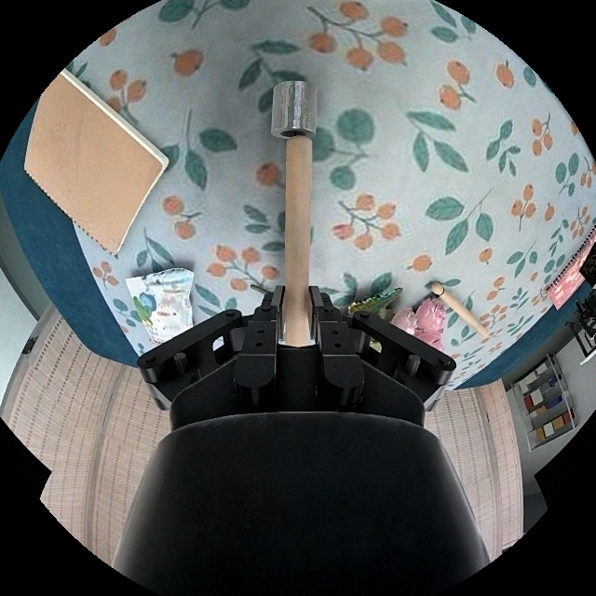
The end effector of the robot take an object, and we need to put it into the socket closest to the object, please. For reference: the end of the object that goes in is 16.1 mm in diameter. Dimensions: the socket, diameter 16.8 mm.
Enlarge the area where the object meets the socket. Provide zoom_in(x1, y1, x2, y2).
zoom_in(240, 120, 340, 220)
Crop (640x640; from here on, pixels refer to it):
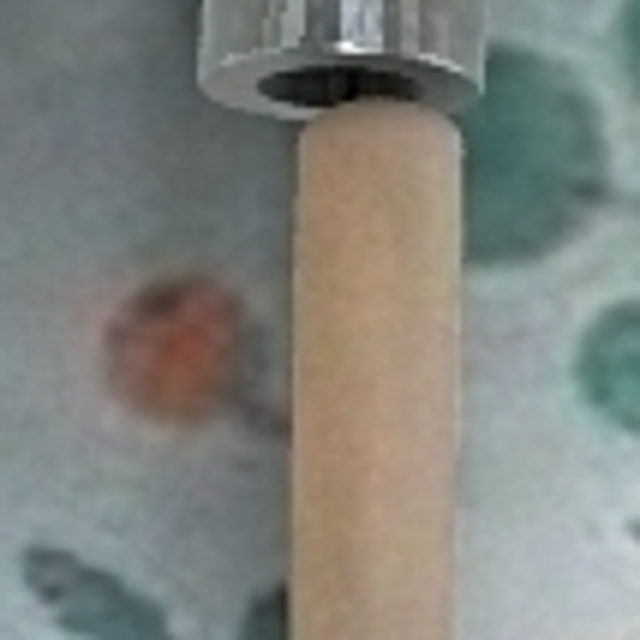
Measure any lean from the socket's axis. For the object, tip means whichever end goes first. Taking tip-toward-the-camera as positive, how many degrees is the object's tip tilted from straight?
-4 degrees
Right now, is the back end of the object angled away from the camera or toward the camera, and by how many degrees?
Toward the camera, 4 degrees
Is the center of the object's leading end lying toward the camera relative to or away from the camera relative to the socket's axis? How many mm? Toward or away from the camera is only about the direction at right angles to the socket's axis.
Can't tell exactly from this view: somewhere between 4 mm toward and 6 mm away. I'd look again from closer, or from another side.
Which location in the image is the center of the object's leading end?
(381, 106)
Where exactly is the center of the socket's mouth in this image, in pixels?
(341, 89)
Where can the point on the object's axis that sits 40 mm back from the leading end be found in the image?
(373, 483)
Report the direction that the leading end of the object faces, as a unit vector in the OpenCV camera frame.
[0.02, -0.93, -0.37]
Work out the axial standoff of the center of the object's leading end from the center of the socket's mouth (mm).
2 mm
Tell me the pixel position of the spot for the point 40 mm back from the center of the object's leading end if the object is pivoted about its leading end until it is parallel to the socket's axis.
(366, 484)
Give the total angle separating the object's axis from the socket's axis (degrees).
4°
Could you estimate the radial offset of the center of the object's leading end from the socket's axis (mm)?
4 mm
